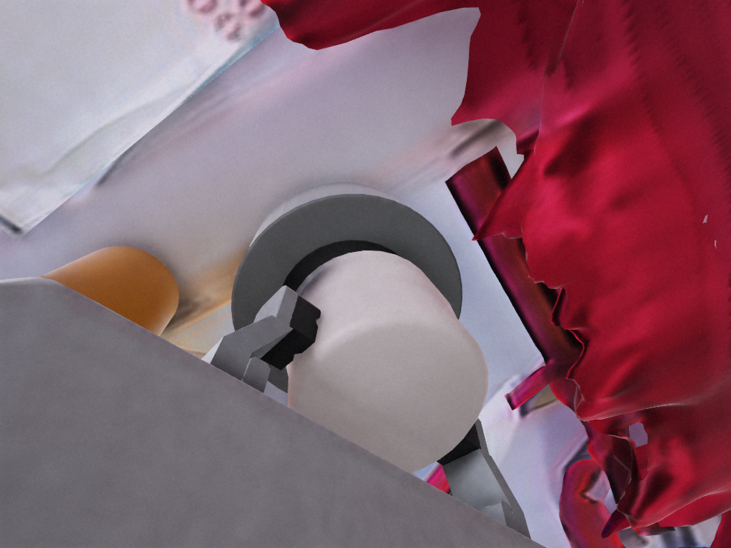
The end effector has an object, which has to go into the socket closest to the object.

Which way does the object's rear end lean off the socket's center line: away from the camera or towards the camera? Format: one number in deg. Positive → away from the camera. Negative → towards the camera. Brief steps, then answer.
Leading end at (365, 324)
50 mm back along its center line: (390, 397)
If it were straight, that would be at (387, 393)
The difference has a component of 4.4 px away from the camera
At about 2.41 px/mm, that's 4.4 / 2.41 = 1.8 mm
Its rear end leans asin(1.8 / 50) = 2° that way, so its leading end points towards the camera
Answer: 2
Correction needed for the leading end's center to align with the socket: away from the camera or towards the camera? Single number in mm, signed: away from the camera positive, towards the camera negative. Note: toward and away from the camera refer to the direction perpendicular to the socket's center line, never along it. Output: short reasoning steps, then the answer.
Leading end at (365, 324), socket at (352, 311)
Gap along the axis ≈ 19.2 mm
Pushed straight in, it lands at (359, 306)
Its miss has a component of 1.9 px towards the camera
Scale that way ≈ 1.77 px/mm
Offset = 1.9 / 1.77 = 1.1 mm
Answer: 1.1
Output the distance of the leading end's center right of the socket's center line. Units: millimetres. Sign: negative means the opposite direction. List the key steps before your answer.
Leading end at (365, 324), socket at (352, 311)
Gap along the axis ≈ 19.2 mm
Pushed straight in, it lands at (359, 306)
Its miss has a component of 8.8 px right
Scale that way ≈ 1.97 px/mm
Offset = 8.8 / 1.97 = 4.5 mm
Answer: 4.5
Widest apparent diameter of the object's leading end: 155 px
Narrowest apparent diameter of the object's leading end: 134 px
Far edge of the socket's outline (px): (369, 370)
